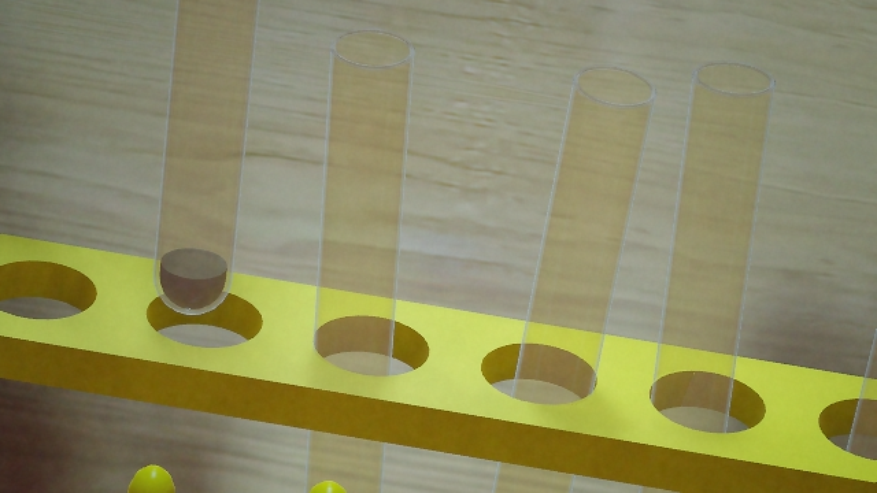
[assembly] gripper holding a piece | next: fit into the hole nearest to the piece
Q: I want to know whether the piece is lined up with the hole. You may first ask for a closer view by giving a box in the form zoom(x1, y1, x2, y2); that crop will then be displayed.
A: zoom(0, 103, 390, 493)
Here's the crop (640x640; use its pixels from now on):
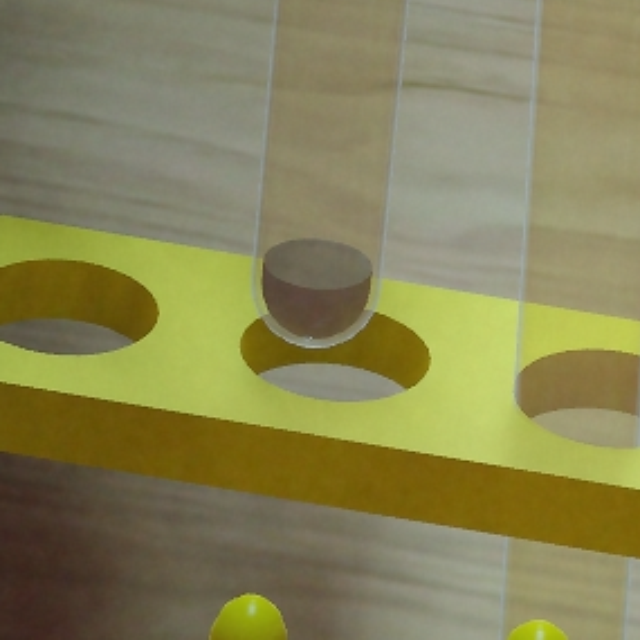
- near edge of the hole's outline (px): (330, 401)
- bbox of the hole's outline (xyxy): [239, 304, 429, 402]
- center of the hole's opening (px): (335, 352)
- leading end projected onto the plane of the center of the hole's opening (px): (309, 355)
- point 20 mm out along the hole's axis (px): (350, 202)
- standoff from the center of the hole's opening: 2.0 mm
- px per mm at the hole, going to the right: 8.6

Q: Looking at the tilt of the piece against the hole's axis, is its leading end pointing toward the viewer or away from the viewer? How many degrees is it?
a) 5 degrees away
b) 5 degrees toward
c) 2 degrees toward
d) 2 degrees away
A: c
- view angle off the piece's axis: 62 degrees
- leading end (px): (310, 340)

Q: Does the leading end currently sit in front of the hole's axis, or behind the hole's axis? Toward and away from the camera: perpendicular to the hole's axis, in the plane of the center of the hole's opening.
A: in front

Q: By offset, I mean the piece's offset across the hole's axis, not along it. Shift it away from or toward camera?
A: Away
